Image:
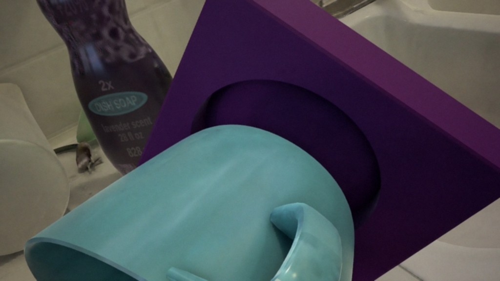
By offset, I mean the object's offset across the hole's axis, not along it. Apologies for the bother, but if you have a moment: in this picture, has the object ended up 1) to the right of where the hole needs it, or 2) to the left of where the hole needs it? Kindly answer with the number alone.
1

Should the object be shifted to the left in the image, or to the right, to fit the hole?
It should be shifted to the left.

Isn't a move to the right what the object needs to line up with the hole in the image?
No

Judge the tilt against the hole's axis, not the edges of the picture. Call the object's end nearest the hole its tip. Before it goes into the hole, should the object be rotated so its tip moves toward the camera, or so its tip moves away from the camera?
It should be rotated so its tip moves away from the camera.

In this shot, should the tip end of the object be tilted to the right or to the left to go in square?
It should be tilted to the left.

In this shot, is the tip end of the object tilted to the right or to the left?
It's tilted to the right.

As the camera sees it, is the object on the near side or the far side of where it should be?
the near side

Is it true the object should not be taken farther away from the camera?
No
